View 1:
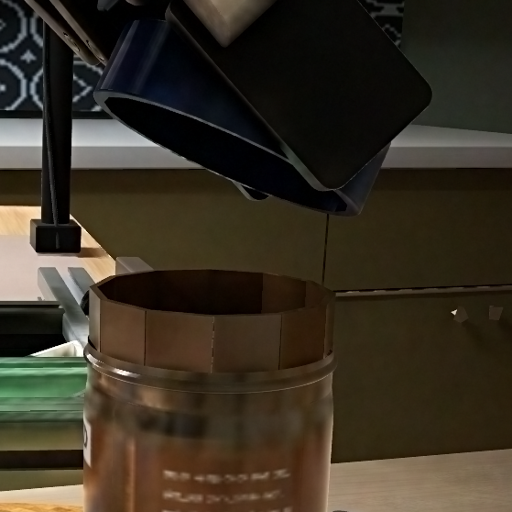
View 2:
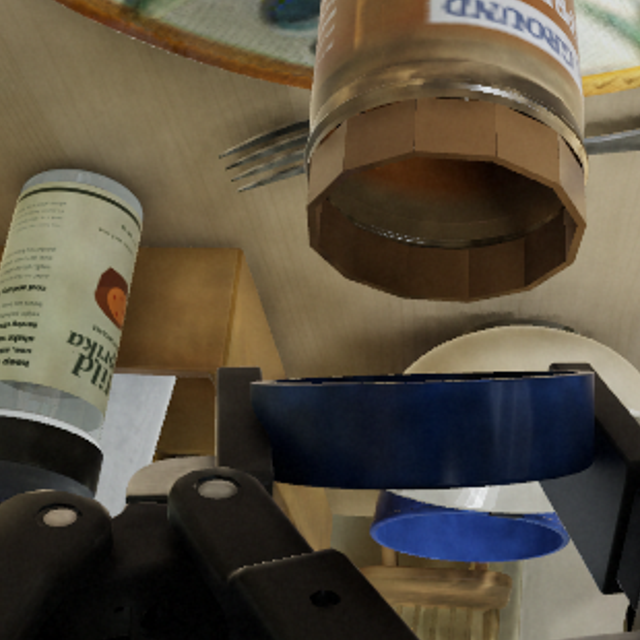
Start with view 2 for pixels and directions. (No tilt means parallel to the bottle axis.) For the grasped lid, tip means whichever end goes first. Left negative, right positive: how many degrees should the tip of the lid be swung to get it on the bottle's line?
5°
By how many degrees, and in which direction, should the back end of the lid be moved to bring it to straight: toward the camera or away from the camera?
25°, toward the camera
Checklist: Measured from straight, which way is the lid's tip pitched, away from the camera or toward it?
The tip is pitched 25° toward the camera.
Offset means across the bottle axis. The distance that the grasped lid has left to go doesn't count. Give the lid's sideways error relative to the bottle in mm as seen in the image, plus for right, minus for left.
-2.5 mm
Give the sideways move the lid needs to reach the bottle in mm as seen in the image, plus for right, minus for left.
+2.5 mm
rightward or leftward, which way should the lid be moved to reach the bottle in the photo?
rightward
